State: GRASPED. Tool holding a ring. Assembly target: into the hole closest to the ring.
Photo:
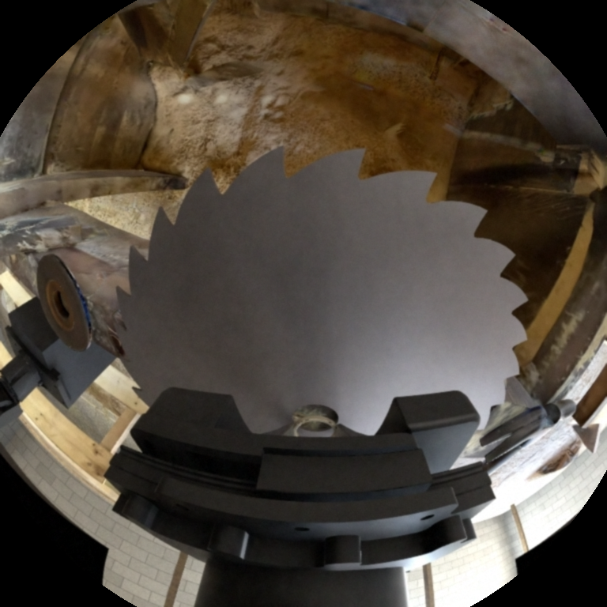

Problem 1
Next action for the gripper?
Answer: Swing the ring's tail end 5° further from the camera, pivoting on its leading end. Shift the ring 9.3 mm nearer to the camera. Then slide it straight in.

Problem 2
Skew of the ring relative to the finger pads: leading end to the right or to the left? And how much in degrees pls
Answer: Hard to tell from this view: somewhere between 29° left and 17° right. A closer look or another angle would help.

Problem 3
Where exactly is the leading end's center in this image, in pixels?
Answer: (315, 429)

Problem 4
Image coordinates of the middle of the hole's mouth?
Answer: (315, 419)

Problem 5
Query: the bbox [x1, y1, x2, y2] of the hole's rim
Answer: [292, 404, 338, 431]

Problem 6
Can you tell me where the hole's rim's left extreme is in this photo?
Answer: (292, 417)

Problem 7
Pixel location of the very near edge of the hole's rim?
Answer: (316, 404)

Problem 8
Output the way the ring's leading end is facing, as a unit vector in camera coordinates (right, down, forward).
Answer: [0.06, -0.35, 0.94]

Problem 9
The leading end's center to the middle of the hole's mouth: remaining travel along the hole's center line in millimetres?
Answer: 2.5 mm

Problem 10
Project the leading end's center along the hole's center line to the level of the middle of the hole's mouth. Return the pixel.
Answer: (315, 427)
